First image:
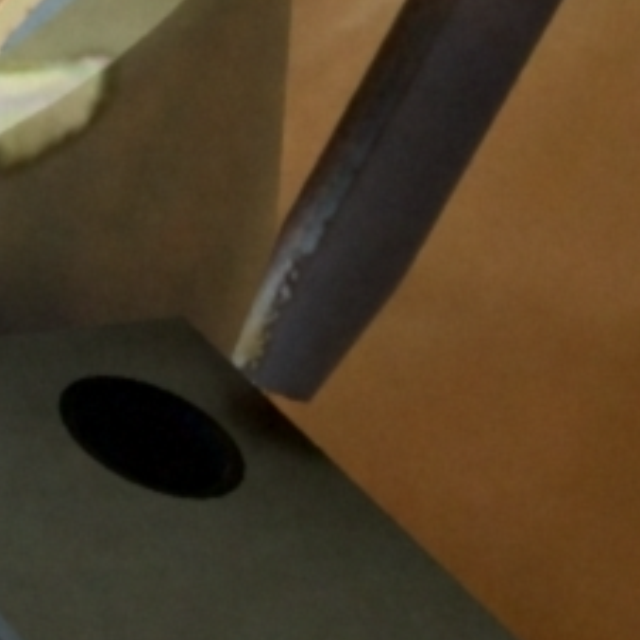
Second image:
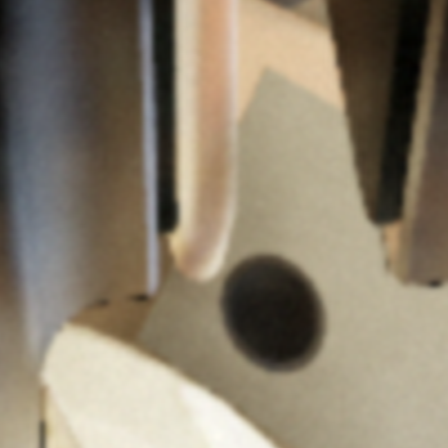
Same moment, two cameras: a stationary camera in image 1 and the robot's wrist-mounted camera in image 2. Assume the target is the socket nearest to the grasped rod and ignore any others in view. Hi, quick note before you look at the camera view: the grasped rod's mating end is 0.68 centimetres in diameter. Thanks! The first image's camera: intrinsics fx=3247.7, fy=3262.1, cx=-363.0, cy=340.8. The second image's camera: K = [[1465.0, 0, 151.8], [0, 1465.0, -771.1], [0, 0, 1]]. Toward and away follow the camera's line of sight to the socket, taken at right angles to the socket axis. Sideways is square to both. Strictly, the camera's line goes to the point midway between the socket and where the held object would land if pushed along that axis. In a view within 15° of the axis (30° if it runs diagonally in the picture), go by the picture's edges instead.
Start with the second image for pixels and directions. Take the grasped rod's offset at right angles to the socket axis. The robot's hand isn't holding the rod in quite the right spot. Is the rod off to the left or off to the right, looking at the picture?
It's off to the left.
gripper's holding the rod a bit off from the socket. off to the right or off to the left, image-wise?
to the left
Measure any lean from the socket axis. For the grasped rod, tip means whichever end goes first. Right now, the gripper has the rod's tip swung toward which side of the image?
Right
